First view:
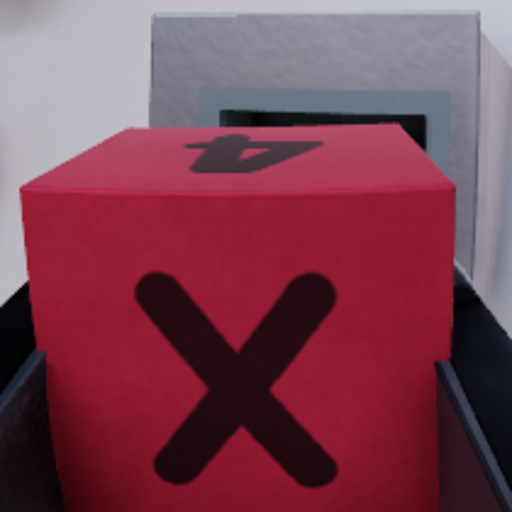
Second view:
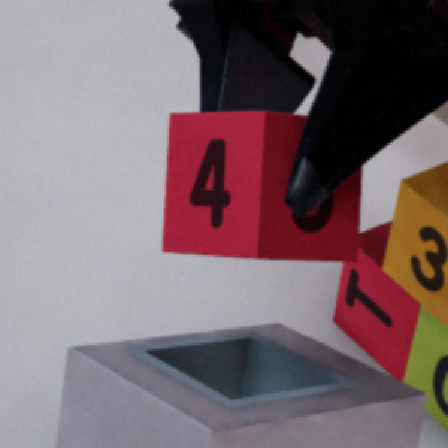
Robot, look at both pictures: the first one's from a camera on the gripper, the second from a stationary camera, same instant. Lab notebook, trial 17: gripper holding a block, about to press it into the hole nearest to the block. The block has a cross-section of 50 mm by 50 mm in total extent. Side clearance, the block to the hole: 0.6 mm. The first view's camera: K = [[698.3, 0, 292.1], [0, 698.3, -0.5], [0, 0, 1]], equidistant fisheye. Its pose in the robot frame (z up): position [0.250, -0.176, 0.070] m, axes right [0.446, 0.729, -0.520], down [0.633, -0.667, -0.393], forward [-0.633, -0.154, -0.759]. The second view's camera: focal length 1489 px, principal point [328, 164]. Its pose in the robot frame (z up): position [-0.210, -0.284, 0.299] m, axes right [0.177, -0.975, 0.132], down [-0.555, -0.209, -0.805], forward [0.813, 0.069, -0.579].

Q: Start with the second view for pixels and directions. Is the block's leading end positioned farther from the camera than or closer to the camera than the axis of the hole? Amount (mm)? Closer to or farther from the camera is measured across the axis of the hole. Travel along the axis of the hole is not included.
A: Closer, 0.3 mm
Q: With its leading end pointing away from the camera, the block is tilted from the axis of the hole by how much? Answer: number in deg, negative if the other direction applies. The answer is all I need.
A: -13.2
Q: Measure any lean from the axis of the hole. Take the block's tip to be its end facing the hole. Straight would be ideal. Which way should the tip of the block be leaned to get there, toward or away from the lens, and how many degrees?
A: Away from the lens, 13.2°
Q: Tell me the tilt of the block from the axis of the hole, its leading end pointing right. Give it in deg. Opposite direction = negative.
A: 5.3
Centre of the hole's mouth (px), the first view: [317, 217]
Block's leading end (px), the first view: [264, 258]
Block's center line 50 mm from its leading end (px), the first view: [239, 389]
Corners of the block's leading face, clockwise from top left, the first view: [125, 127], [399, 122], [397, 370], [143, 370]
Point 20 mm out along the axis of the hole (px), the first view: [297, 233]
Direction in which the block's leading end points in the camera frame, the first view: [0.02, 0.04, 1.00]
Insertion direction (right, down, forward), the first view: [0.25, 0.12, 0.96]
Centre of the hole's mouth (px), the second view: [241, 366]
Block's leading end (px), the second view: [260, 257]
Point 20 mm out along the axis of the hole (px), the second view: [249, 314]
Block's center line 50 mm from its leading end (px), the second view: [267, 118]
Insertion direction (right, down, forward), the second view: [-0.15, 0.97, 0.18]
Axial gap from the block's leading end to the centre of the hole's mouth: 41.6 mm
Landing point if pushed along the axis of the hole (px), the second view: [243, 367]
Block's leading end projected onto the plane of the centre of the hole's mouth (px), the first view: [314, 218]
